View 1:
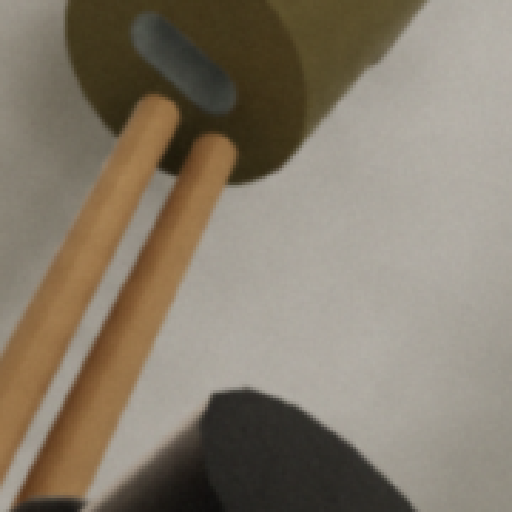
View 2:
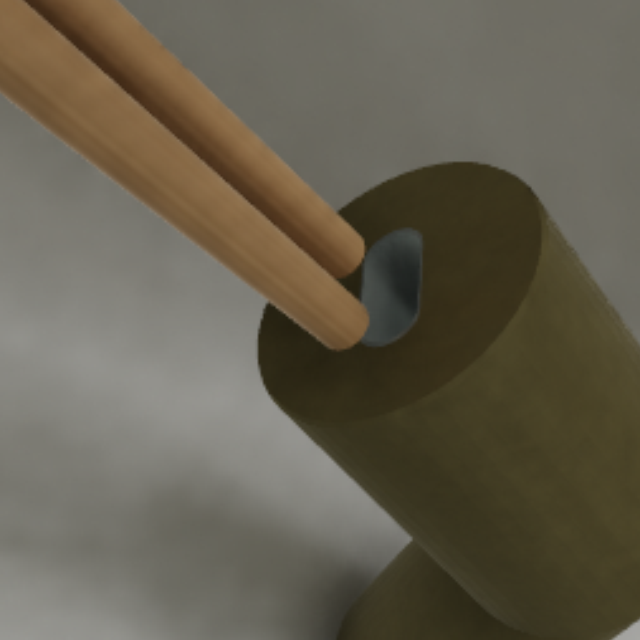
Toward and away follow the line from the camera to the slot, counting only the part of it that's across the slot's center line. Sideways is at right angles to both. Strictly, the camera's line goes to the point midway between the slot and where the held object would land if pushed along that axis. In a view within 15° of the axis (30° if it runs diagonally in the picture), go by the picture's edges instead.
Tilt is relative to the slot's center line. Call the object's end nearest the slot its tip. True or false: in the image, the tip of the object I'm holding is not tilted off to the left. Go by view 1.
False
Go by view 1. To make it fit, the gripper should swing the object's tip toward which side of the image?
Right
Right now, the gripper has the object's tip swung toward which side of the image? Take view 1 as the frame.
Left
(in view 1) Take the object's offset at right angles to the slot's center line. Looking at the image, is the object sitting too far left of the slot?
No
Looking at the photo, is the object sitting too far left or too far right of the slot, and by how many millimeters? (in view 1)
Too far right, 5.2 mm
